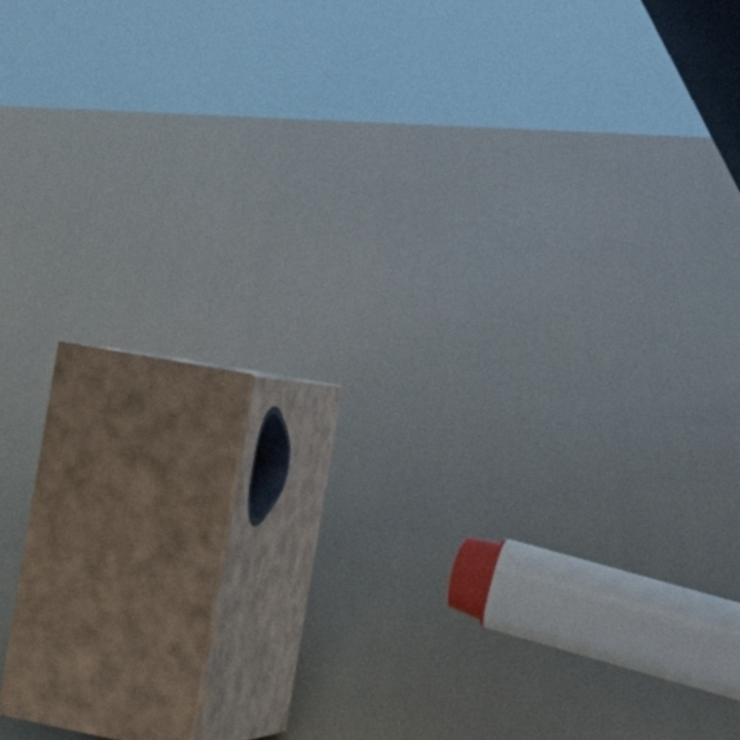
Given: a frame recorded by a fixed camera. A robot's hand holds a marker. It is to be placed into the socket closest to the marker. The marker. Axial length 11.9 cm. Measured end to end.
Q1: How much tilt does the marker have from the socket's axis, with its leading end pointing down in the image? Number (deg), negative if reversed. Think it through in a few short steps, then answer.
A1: Leading end at x=456, y=570
30 mm back along its center line: x=668, y=630
If it were straight, that would be at x=671, y=611
The difference has a component of 19.6 px down in the image
At about 7.48 px/mm, that's 19.6 / 7.48 = 2.6 mm
Its back end leans asin(2.6 / 30) = 5° that way, so its leading end points up in the image
Final answer: -5

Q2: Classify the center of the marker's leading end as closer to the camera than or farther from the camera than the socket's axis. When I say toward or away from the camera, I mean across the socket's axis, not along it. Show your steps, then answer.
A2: Leading end at x=456, y=570, socket at x=269, y=466
Gap along the axis ≈ 30.3 mm
Pushed straight in, it lands at x=249, y=531
Its miss has a component of 7.5 px closer to the camera
Scale that way ≈ 2.18 px/mm
Offset = 7.5 / 2.18 = 3.4 mm
Final answer: closer

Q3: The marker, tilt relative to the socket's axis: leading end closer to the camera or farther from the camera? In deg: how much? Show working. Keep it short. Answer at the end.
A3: If it were straight, the marker would be seen about 76° from end-on
It's seen about 79° from end-on
Its back end leans 79 - 76 = 3° farther from the camera, so its leading end points closer to the camera
Final answer: closer, 3°
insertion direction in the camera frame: [-0.93, -0.16, 0.33]
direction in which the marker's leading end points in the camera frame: [-0.93, -0.25, 0.29]
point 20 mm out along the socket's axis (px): x=403, y=490
